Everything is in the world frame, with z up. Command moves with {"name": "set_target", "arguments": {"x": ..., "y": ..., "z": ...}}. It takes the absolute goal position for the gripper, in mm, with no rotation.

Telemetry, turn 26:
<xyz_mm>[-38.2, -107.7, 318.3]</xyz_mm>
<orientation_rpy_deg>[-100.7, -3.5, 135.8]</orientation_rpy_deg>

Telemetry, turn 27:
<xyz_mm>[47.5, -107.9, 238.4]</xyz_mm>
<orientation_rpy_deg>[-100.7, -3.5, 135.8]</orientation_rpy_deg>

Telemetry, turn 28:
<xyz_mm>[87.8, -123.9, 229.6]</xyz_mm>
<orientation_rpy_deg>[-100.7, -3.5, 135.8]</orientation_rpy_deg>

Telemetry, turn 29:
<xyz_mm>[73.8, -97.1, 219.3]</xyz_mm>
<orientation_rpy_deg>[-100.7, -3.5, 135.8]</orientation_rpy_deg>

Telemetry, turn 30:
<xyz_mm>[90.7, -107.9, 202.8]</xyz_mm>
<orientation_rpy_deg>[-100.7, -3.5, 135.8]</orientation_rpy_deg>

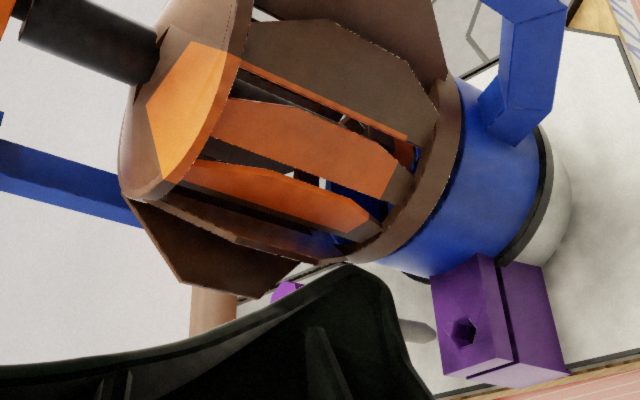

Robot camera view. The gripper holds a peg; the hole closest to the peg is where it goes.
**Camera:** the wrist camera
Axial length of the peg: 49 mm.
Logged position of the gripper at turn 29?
[73.8, -97.1, 219.3]
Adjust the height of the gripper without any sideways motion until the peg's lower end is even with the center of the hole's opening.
{"name": "set_target", "arguments": {"x": 90.7, "y": -107.9, "z": 191.7}}
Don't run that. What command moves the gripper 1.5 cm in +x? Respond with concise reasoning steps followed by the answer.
Now at [90.7, -107.9, 202.8]
Move by [15.0, 0.0, 0.0]
x: 90.7 + 15.0 = 105.7
y: -107.9 + 0.0 = -107.9
z: 202.8 + 0.0 = 202.8
=> {"name": "set_target", "arguments": {"x": 105.7, "y": -107.9, "z": 202.8}}
